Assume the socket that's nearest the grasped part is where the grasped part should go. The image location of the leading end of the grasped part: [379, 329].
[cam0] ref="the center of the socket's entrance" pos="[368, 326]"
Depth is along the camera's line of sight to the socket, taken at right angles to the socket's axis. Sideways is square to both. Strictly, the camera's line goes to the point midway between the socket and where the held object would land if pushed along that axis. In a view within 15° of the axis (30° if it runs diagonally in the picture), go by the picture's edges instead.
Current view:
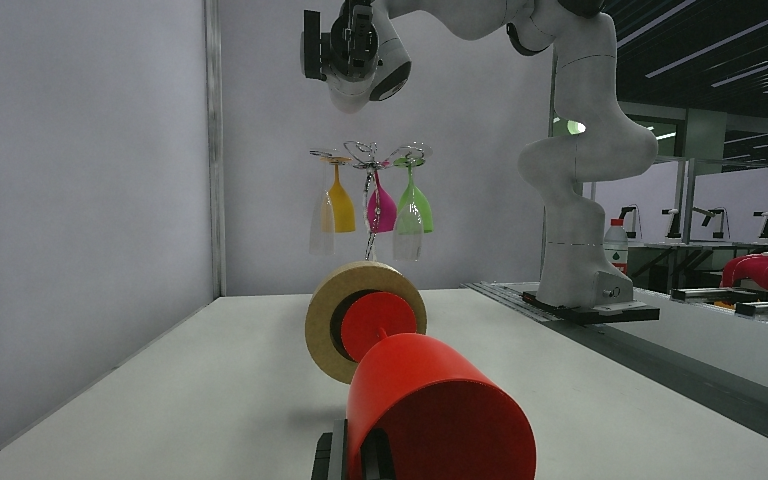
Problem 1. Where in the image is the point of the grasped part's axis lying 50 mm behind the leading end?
[389, 351]
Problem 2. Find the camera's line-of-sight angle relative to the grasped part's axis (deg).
23 deg
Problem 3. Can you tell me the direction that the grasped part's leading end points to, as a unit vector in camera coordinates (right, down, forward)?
[-0.19, -0.05, 0.98]
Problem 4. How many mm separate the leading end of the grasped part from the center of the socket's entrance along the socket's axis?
Unclear from this far: about 0 to 9 mm. A closer look would help.
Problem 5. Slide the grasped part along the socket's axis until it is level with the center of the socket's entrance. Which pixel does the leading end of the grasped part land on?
[378, 327]
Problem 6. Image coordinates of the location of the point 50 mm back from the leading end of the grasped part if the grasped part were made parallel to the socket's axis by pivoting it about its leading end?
[389, 352]
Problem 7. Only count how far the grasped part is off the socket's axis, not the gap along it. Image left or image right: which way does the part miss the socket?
Image right
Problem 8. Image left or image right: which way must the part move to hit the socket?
Image left
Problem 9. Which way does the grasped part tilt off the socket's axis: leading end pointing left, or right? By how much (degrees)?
Left, 1 deg
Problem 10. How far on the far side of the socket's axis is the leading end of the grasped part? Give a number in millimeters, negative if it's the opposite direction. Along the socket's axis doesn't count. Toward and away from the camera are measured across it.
+5.5
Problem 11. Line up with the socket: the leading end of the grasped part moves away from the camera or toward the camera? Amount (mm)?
Toward, 5.5 mm
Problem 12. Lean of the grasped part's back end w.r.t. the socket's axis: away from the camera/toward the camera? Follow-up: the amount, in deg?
Toward, 1 deg
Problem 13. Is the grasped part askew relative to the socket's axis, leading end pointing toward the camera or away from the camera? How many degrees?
Away, 1 deg
